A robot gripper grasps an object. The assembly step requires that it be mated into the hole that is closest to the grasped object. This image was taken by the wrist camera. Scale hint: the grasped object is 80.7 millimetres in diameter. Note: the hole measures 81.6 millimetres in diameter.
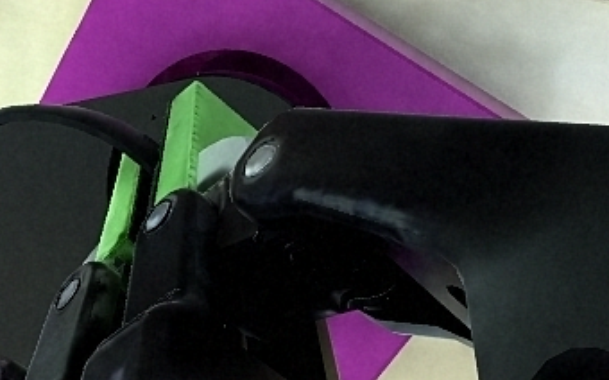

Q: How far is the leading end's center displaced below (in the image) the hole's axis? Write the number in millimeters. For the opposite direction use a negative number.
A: 6
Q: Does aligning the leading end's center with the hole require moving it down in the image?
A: no
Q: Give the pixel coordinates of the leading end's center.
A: (226,194)
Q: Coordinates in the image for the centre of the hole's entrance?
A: (228,174)
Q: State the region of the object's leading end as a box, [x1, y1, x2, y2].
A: [118, 70, 351, 316]
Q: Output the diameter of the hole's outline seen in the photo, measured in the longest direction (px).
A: 254
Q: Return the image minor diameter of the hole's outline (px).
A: 229
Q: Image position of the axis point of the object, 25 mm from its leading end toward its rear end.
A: (195,214)
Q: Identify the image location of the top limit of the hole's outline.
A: (228,49)
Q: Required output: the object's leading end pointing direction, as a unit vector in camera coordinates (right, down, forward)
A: [0.38, -0.08, 0.92]
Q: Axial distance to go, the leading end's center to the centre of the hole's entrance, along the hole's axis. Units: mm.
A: 1 mm
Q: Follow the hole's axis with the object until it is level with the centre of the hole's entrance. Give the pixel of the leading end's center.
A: (227,193)
